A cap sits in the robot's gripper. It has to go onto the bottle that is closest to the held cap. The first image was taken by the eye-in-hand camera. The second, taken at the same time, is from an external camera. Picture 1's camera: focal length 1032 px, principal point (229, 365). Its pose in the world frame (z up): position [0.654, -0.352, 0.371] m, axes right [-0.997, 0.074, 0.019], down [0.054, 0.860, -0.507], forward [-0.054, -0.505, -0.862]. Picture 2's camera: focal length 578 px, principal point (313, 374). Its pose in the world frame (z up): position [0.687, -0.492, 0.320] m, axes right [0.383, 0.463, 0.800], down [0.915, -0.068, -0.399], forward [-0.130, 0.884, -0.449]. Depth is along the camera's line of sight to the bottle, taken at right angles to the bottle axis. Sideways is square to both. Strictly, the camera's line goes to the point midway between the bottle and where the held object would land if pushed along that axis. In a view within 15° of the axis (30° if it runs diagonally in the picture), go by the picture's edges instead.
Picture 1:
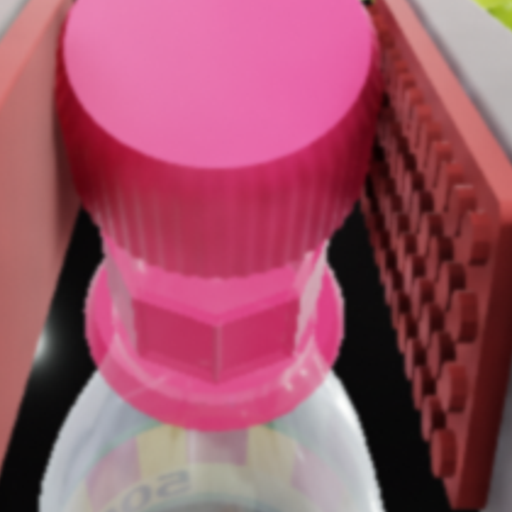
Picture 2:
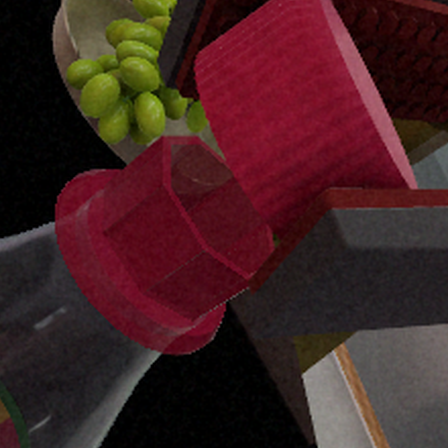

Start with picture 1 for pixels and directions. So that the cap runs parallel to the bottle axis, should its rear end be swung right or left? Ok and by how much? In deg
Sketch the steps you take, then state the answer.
Leading end at (219, 149)
10 mm back along its center line: (218, 85)
If it were straight, that would be at (220, 76)
The difference has a component of 2.0 px left
At about 10.69 px/mm, that's 2.0 / 10.69 = 0.2 mm
Its rear end leans asin(0.2 / 10) = 1° that way, so its leading end points right
Answer: Right, 1°

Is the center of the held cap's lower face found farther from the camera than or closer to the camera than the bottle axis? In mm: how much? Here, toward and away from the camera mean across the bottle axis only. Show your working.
Picture 1: leading end at (219, 149), bottle at (215, 229)
Picture 2: leading end at (267, 161), bottle at (224, 207)
Let g be the gap along the axis, d the offset away from picture 1's camera, and s the offset to the right in picture 1
s ≈ 0.2 mm
In picture 1 it looks 8.2 mm out along the axis: 0.62 g + 0.79 d = 8.2
In picture 2 it looks 8.4 mm out along the axis: 0.9 g - 0.36 d + 0.24 s = 8.4
Solving: g = 10.2 mm, d = 2.4 mm
Answer: Farther, 2.4 mm

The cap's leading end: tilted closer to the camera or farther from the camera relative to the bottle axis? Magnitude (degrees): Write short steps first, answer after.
Leading end at (219, 149)
10 mm back along its center line: (218, 85)
If it were straight, that would be at (220, 76)
The difference has a component of 8.6 px closer to the camera
At about 7.71 px/mm, that's 8.6 / 7.71 = 1.1 mm
Its rear end leans asin(1.1 / 10) = 6° that way, so its leading end points farther from the camera
Answer: Farther, 6°

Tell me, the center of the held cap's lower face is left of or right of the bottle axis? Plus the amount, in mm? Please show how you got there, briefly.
Leading end at (219, 149), bottle at (215, 229)
Gap along the axis ≈ 10.2 mm
Pushed straight on, it lands at (218, 212)
Its miss has a component of 2.1 px right
Scale that way ≈ 9.08 px/mm
Offset = 2.1 / 9.08 = 0.2 mm
Answer: Right, 0.2 mm
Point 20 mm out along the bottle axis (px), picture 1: (217, 96)
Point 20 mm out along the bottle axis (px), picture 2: (335, 127)
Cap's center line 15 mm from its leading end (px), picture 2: (365, 101)
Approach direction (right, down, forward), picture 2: [-0.80, 0.40, 0.45]
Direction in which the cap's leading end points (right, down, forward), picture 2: [-0.86, 0.38, 0.35]
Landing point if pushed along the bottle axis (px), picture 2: (213, 201)

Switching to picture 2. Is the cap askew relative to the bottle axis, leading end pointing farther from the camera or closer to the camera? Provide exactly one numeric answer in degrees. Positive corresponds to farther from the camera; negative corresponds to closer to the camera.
-5

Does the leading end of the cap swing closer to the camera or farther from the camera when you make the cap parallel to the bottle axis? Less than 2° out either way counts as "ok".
Farther

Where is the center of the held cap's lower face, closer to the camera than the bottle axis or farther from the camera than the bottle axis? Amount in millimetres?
Closer, 1.9 mm

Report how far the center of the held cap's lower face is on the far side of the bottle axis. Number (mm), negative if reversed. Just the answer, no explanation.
-1.9
